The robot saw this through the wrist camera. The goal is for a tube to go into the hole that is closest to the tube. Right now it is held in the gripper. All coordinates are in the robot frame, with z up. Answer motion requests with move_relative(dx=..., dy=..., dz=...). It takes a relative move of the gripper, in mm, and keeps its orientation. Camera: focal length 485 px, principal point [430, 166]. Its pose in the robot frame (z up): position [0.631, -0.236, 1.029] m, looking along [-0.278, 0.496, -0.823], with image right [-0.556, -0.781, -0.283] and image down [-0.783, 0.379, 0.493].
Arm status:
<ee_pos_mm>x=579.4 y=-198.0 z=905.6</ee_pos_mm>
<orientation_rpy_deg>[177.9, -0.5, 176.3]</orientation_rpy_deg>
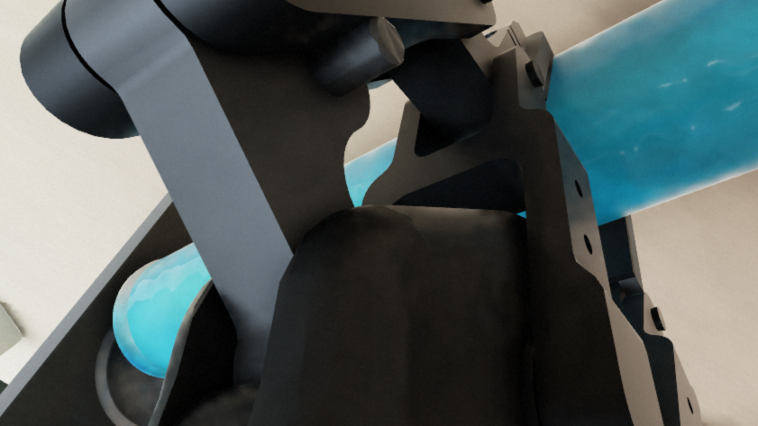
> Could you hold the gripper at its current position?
move_relative(dx=0.0, dy=0.0, dz=0.0)
